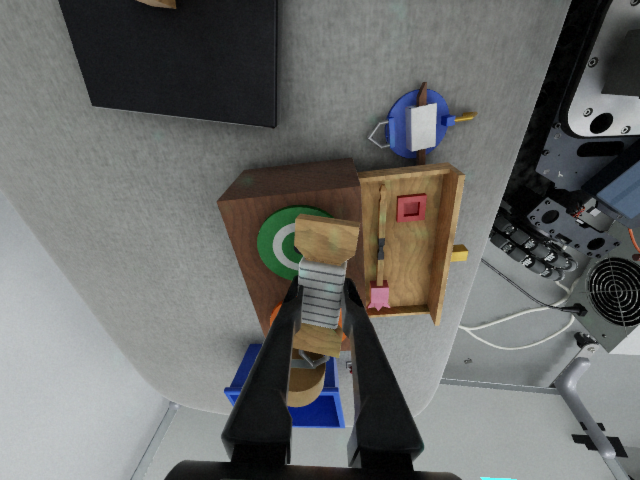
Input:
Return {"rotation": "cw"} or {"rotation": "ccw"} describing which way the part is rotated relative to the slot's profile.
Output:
{"rotation": "cw"}
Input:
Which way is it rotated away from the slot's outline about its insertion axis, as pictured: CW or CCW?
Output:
CW
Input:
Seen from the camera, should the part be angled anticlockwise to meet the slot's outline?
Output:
Yes
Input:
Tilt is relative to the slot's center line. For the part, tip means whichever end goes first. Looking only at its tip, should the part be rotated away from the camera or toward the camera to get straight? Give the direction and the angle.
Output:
Away from the camera, 10°
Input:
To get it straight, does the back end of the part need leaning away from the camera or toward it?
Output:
Toward the camera
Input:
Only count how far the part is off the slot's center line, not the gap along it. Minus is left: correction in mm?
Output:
-9.4 mm
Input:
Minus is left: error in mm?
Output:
9.4 mm
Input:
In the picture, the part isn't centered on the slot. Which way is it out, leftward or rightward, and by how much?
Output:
Rightward, 9.4 mm
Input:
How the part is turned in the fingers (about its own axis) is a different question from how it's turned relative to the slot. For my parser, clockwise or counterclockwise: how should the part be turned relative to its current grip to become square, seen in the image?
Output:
counterclockwise
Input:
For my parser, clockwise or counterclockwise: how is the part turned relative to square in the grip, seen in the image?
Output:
clockwise
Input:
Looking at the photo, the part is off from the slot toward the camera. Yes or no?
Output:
Yes
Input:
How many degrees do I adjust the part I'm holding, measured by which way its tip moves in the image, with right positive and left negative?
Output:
2°
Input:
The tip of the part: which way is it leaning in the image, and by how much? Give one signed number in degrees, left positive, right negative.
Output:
2°
